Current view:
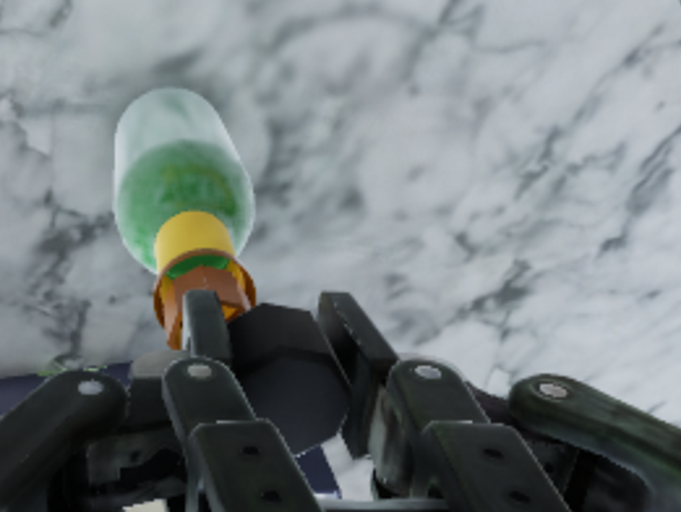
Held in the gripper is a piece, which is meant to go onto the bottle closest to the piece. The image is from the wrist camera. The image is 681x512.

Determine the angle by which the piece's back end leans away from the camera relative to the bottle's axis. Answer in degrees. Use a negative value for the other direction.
-1
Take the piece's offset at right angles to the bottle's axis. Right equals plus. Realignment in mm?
-11 mm
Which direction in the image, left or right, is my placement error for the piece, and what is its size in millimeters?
Right, 11 mm
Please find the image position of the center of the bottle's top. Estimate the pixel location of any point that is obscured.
(213, 338)
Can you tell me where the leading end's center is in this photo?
(268, 352)
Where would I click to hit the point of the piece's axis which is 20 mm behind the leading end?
(286, 404)
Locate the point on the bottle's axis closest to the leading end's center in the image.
(219, 365)
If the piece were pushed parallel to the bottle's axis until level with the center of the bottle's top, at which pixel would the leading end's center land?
(259, 325)
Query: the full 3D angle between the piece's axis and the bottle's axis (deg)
1°
